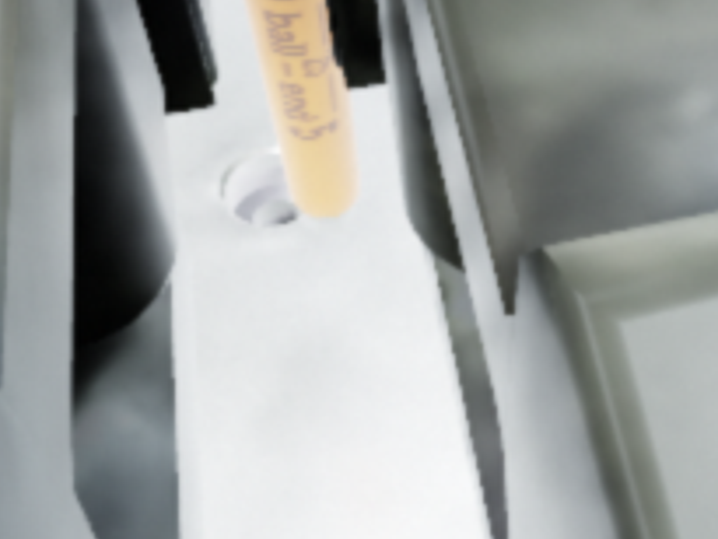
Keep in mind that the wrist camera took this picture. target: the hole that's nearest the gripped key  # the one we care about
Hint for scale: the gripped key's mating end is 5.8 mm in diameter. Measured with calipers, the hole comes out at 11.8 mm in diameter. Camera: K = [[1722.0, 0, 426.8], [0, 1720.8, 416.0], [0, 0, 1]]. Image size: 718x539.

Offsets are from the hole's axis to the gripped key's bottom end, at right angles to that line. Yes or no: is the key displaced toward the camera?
Yes
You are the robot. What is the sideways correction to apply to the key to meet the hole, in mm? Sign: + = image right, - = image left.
-6.3 mm
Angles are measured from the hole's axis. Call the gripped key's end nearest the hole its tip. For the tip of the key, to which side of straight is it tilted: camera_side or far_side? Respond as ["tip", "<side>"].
["tip", "far_side"]
